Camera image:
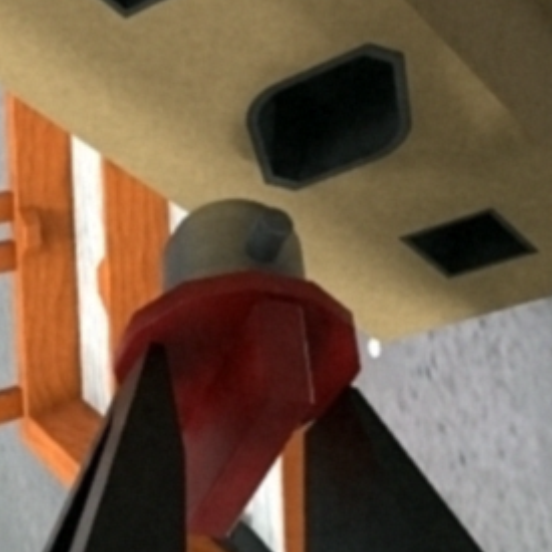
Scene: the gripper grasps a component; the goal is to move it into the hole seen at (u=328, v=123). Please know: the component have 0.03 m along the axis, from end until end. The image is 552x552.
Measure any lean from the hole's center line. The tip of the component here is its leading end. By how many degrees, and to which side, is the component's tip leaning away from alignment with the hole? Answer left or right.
6 degrees, left

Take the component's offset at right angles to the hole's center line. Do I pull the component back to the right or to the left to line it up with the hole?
right

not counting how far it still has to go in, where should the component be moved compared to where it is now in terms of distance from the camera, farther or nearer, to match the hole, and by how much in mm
nearer, 6.8 mm

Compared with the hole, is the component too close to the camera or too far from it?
Too far

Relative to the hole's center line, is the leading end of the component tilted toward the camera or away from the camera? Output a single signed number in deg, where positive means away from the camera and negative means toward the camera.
+14

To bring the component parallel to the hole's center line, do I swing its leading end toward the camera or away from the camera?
Toward
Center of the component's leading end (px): (231, 238)
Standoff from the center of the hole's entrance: 12.5 mm
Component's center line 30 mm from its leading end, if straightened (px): (215, 502)
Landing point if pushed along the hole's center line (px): (236, 151)
